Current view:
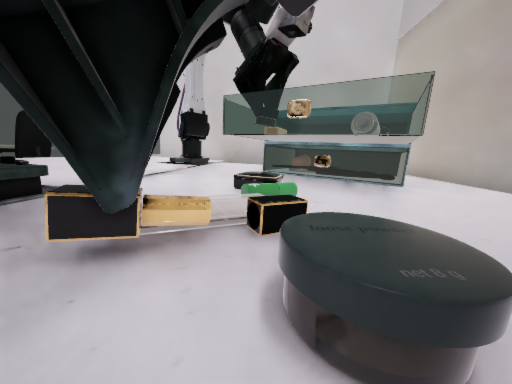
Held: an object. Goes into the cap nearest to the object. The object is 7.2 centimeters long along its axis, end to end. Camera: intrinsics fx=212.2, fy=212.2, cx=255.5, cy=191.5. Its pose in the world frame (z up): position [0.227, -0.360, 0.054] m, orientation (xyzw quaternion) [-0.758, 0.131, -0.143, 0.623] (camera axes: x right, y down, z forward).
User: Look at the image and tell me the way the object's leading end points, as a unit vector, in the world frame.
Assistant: [1.00, 0.05, -0.07]

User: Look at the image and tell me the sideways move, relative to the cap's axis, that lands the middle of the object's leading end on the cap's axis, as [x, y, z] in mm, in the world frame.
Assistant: [0.1, -1.5, -5.9]

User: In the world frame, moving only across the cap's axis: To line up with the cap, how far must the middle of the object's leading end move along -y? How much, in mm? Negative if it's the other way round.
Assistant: 1.5

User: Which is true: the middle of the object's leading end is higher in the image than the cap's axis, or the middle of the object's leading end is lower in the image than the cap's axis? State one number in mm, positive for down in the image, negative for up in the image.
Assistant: -6.1

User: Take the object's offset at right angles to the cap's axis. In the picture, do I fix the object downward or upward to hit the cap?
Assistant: Fix it downward in the picture.

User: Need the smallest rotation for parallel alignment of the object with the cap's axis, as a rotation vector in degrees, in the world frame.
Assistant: [0, -4, 3]

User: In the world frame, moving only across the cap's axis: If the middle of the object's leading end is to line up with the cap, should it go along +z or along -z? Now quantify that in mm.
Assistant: -z, 5.9 mm

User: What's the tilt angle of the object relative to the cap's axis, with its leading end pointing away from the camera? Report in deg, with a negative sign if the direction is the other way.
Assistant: -1.3

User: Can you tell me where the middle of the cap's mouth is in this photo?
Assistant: (253, 215)

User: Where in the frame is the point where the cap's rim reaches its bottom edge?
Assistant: (254, 229)

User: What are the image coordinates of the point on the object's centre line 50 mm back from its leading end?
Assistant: (110, 210)

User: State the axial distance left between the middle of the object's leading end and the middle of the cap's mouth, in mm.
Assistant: 31.1 mm

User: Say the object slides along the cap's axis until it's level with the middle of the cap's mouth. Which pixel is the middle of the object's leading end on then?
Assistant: (252, 206)

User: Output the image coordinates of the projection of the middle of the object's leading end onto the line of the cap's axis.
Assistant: (208, 220)
